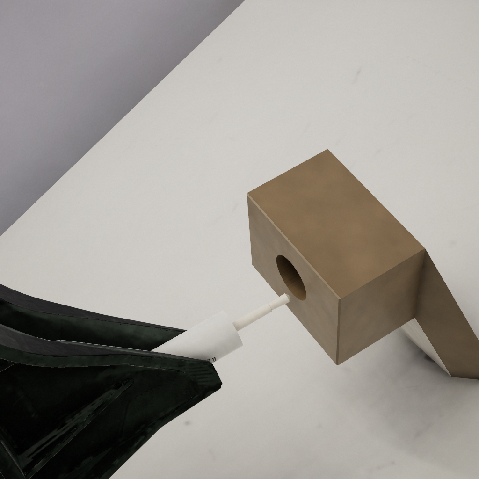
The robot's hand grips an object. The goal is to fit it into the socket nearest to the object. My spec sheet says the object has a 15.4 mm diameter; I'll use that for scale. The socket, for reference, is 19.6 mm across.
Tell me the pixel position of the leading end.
(289, 296)
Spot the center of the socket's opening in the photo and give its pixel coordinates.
(291, 277)
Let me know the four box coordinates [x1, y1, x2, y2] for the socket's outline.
[276, 254, 306, 300]
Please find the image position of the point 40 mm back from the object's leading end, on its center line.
(197, 348)
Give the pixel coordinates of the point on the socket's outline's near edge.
(298, 273)
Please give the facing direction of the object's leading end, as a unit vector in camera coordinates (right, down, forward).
[0.87, -0.48, 0.15]
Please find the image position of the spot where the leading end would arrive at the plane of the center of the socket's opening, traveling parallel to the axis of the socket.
(293, 293)
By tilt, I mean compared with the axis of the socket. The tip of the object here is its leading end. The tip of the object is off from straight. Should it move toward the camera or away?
away
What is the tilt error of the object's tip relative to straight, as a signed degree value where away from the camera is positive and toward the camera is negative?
-8.7°
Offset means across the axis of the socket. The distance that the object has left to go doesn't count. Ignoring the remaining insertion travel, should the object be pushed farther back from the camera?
No.
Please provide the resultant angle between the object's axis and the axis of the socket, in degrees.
8.8 degrees
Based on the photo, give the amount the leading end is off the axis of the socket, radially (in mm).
8.8 mm
